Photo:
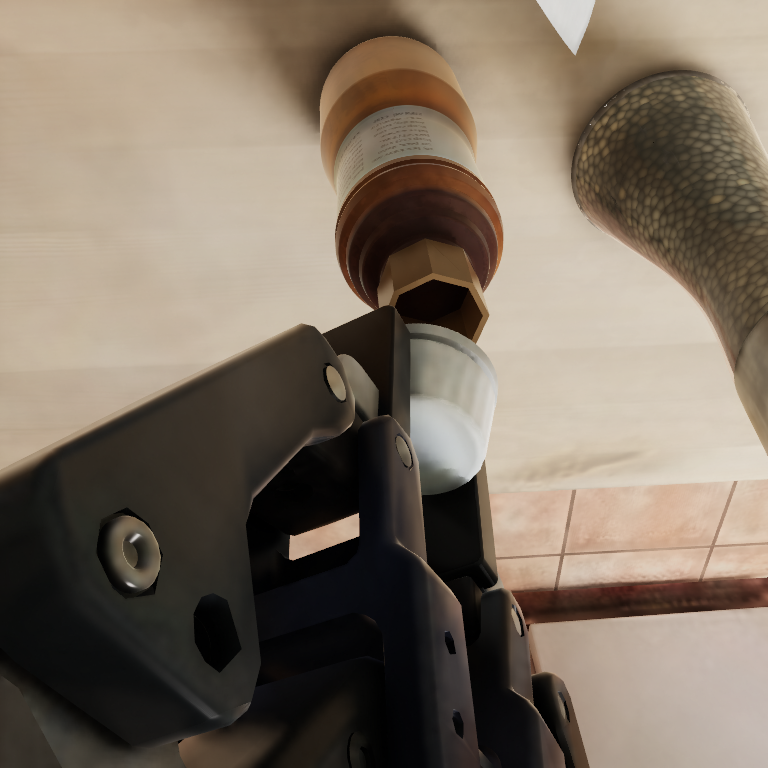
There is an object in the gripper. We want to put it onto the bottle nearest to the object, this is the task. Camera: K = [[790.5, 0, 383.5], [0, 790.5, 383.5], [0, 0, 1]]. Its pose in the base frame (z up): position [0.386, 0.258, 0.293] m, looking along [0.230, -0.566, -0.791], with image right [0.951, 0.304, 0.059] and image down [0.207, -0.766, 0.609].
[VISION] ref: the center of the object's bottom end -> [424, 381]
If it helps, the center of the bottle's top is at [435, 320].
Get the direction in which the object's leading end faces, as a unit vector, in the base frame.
[0.20, 0.13, -0.97]
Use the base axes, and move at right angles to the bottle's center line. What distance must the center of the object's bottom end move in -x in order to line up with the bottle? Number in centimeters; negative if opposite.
-0.45
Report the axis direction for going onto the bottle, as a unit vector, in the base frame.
[0.00, 0.00, -1.00]
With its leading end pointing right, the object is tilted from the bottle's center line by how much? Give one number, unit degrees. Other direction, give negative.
14
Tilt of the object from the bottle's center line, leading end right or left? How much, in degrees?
Right, 14°
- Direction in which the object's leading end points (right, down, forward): [0.17, -0.65, 0.74]
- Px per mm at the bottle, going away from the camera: 3.7
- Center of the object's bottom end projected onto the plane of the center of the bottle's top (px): [414, 321]
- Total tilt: 14°
